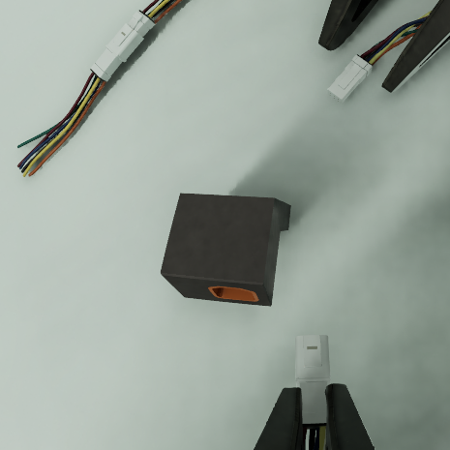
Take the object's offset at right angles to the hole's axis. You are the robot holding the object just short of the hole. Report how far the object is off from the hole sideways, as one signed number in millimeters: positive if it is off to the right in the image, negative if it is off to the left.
+24 mm

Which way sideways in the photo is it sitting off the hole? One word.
right

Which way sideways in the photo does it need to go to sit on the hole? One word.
left

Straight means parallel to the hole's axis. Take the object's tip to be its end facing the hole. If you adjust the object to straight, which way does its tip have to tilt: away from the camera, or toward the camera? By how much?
Toward the camera, 13 degrees

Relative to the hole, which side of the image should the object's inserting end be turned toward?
Right

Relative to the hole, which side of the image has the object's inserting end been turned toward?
Left

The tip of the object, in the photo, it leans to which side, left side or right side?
left

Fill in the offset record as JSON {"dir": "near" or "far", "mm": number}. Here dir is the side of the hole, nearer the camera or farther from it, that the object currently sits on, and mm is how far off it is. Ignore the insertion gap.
{"dir": "far", "mm": 7}

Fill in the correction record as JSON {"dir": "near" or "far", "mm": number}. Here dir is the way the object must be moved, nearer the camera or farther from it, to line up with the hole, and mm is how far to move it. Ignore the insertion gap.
{"dir": "near", "mm": 7}

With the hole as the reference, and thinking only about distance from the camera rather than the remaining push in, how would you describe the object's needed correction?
Closer to the camera
